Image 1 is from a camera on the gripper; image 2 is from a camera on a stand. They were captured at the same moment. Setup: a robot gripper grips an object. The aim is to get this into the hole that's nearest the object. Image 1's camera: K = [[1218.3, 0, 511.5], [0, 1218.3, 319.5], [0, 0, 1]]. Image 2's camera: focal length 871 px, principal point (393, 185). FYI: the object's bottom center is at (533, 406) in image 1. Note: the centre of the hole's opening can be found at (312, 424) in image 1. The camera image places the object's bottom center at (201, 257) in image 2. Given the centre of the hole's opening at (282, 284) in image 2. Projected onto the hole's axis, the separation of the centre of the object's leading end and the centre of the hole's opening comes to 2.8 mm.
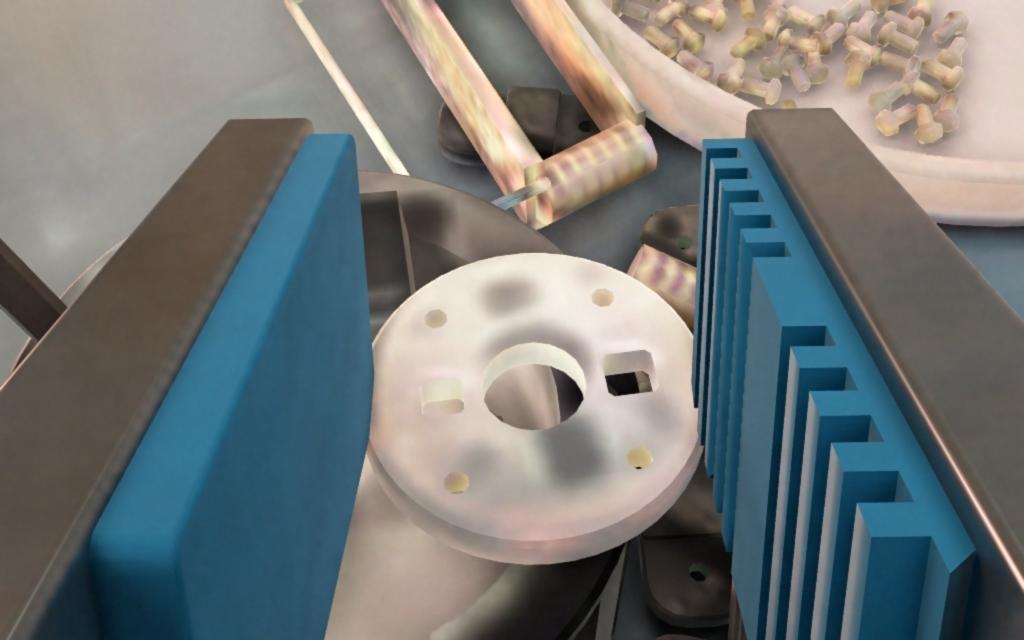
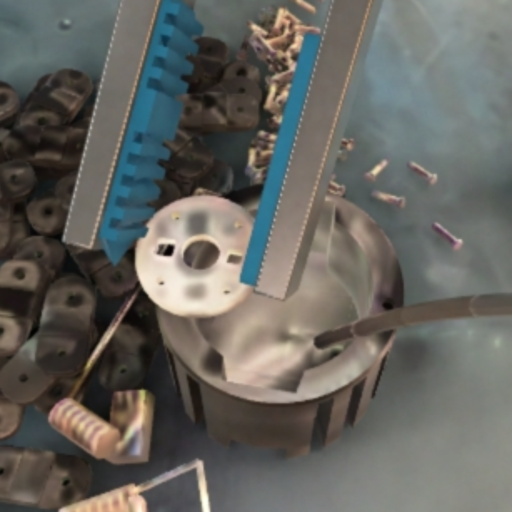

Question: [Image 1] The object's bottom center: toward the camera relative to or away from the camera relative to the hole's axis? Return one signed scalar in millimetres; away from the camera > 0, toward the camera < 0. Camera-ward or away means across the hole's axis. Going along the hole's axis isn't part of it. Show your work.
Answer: Image 1: bottom at (533, 406), hole at (312, 424)
Image 2: bottom at (201, 257), hole at (282, 284)
Let g be the gap along the axis, d the offset away from image 1's camera, and s the offset to the right in image 1
s ≈ 16.7 mm
In image 1 it looks -4.1 mm out along the axis: 0.48 g + 0.86 d - 0.16 s = -4.1
In image 2 it looks 5.0 mm out along the axis: 0.44 g - 0.9 d + 0.06 s = 5.0
Solving: g = 2.7 mm, d = -3.1 mm
=> -3.1
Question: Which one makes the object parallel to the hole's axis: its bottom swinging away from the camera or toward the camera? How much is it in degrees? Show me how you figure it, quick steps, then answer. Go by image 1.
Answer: If it were straight, the object would be seen about 28° from end-on
It's seen about 33° from end-on
Its top leans 33 - 28 = 5° away from the camera, so its bottom points toward the camera
=> away, 5 degrees
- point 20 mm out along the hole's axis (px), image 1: (263, 280)
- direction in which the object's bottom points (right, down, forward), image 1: [0.03, 0.60, 0.80]
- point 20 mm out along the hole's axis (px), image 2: (284, 237)
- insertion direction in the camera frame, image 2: [-0.13, 0.54, 0.84]
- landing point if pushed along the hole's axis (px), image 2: (202, 263)
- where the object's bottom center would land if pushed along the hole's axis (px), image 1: (533, 422)
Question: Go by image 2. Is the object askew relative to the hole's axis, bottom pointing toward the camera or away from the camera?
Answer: away
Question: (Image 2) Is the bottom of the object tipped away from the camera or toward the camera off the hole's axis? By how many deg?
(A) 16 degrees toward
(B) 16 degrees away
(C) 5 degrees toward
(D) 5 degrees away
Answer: D
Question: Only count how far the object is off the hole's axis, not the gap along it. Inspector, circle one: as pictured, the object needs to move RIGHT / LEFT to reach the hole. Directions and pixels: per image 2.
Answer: Right
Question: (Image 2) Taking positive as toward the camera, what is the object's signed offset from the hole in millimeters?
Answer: -5.9 mm
